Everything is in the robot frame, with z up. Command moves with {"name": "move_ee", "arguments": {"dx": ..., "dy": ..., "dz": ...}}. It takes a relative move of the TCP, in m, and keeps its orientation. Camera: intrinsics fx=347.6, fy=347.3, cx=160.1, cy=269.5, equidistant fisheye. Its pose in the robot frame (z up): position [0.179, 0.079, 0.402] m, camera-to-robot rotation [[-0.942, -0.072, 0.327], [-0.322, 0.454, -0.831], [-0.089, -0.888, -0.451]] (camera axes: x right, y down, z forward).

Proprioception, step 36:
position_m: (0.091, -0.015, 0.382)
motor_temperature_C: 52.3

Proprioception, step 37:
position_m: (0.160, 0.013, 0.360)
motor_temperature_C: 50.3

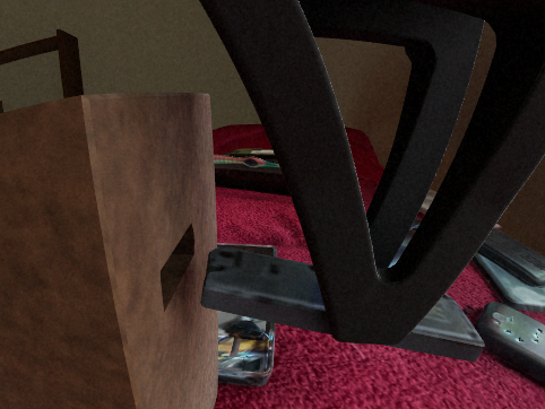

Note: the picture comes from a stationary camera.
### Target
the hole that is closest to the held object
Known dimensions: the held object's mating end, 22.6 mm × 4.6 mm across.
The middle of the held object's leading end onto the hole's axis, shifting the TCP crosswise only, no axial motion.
{"name": "move_ee", "arguments": {"dx": 0.000, "dy": 0.000, "dz": 0.002}}

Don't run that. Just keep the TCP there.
{"name": "move_ee", "arguments": {"dx": 0.000, "dy": 0.000, "dz": 0.000}}
